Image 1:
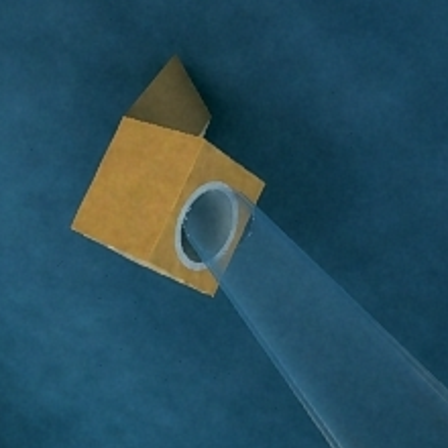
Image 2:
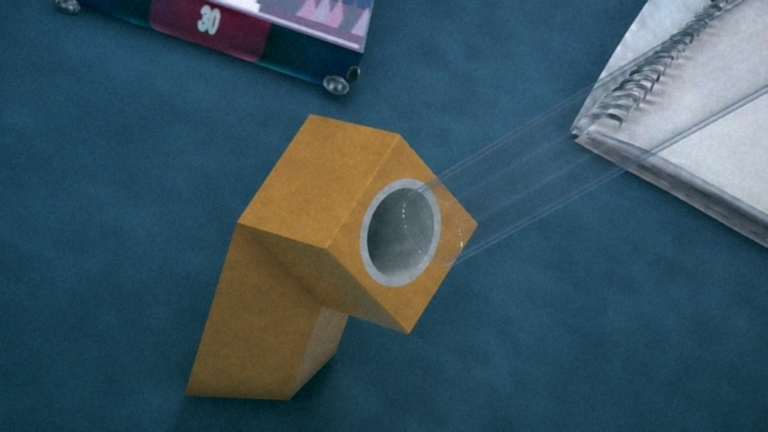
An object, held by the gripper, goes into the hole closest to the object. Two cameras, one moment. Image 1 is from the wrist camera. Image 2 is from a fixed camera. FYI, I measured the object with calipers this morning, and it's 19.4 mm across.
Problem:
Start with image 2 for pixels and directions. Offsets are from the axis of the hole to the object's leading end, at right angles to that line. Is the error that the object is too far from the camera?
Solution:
Yes
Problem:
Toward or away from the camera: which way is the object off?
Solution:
Away from the camera
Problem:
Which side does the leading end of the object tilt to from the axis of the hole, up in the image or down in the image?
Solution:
Down
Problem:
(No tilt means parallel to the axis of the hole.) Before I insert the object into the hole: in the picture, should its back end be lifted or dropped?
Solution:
Dropped
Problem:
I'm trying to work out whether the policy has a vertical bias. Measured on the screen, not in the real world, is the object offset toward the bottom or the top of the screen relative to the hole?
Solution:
Top
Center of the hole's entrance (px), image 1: [207, 226]
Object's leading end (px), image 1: [219, 220]
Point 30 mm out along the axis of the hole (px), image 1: [299, 260]
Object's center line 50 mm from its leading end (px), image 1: [279, 291]
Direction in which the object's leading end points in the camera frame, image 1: [-0.02, -0.22, 0.98]
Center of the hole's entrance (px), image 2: [401, 232]
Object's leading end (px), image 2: [431, 229]
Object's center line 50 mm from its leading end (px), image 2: [594, 135]
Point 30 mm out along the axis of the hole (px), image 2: [494, 259]
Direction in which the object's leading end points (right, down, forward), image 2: [-0.68, 0.40, 0.62]
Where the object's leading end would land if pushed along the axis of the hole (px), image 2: [414, 224]
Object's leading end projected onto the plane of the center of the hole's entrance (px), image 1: [202, 215]
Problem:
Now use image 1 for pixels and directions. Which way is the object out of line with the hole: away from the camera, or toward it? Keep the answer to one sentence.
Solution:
It is out of line toward the camera.
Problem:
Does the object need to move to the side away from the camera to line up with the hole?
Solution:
Yes
